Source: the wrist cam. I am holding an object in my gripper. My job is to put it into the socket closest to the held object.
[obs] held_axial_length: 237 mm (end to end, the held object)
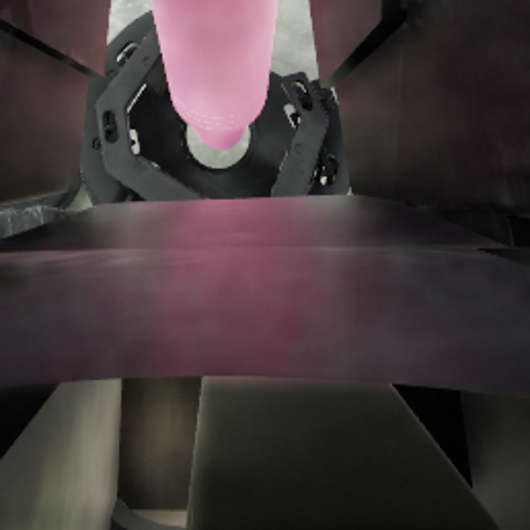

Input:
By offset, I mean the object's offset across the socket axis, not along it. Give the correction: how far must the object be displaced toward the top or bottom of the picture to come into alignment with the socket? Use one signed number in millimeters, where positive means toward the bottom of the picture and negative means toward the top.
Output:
-2.6 mm
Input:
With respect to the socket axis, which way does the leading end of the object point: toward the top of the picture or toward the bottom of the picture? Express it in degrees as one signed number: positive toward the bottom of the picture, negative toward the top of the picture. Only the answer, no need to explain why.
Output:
13.8
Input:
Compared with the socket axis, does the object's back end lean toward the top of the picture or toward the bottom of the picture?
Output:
Up
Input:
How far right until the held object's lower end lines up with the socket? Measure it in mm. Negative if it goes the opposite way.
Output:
-2.0
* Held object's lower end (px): (220, 129)
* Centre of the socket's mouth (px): (216, 133)
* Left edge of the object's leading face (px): (198, 130)
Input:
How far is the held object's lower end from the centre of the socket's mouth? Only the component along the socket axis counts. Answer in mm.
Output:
Can't tell exactly when looking along the axis: probably 18 to 44 mm. A side view would settle it.
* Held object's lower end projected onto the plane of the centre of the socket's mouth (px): (221, 139)
